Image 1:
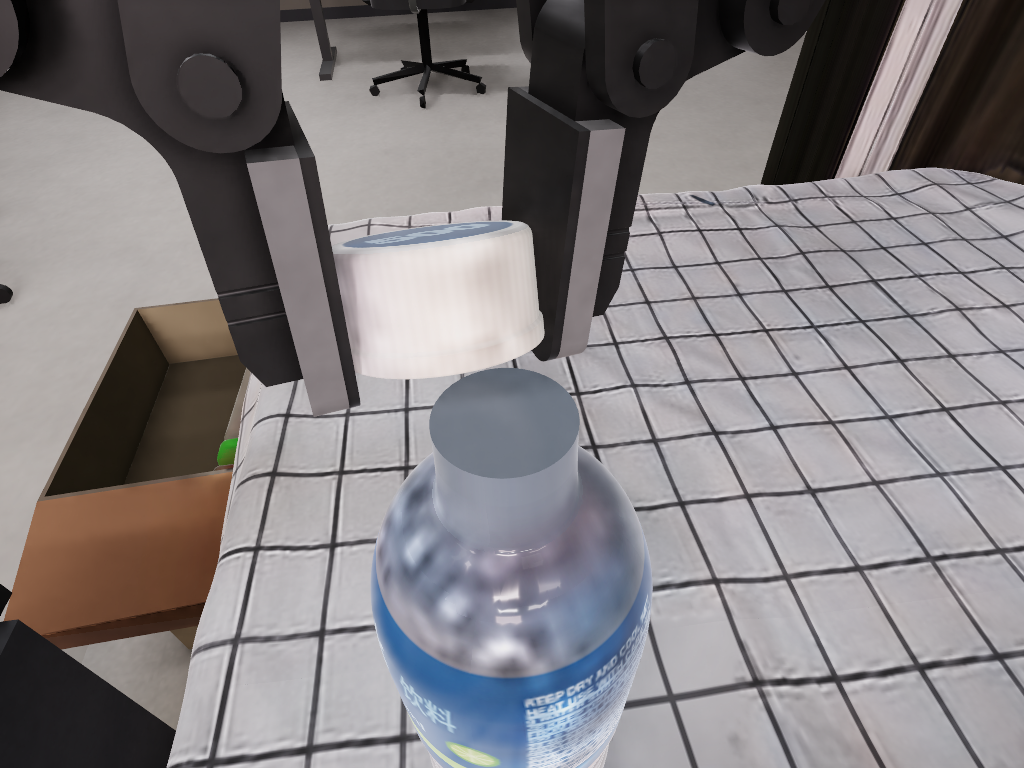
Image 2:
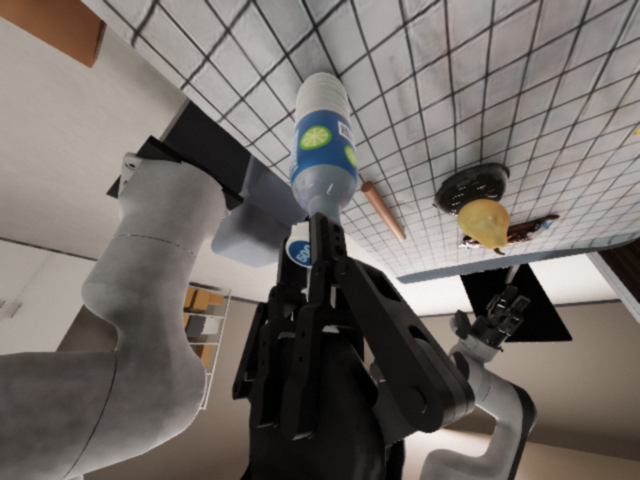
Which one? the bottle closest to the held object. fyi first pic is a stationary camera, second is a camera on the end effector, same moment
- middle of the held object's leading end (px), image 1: x=445, y=344
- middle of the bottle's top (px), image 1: x=504, y=417
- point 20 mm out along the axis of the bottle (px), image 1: x=499, y=321
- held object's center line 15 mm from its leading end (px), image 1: x=431, y=247
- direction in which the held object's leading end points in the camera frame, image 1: [0.11, 0.93, 0.35]
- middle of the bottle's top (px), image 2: x=324, y=225
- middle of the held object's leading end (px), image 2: x=312, y=238
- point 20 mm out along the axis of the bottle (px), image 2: x=325, y=247
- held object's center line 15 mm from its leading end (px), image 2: x=306, y=251
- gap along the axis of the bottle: 0.0123 m
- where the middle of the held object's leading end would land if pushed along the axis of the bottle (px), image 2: x=312, y=224
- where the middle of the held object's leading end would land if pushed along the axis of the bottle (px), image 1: x=453, y=399
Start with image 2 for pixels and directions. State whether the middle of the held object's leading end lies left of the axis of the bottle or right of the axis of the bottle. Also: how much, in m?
left, 0.0100 m
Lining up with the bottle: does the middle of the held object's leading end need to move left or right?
right
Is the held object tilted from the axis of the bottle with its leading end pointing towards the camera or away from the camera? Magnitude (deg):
away, 18 degrees
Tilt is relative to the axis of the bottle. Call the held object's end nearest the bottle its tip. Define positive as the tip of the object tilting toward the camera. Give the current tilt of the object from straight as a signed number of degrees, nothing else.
-18
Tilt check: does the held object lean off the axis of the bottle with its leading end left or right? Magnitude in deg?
right, 14 degrees
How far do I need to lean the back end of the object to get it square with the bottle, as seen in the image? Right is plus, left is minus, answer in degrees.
14°
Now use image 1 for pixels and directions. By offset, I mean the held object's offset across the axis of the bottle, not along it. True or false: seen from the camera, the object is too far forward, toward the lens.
False
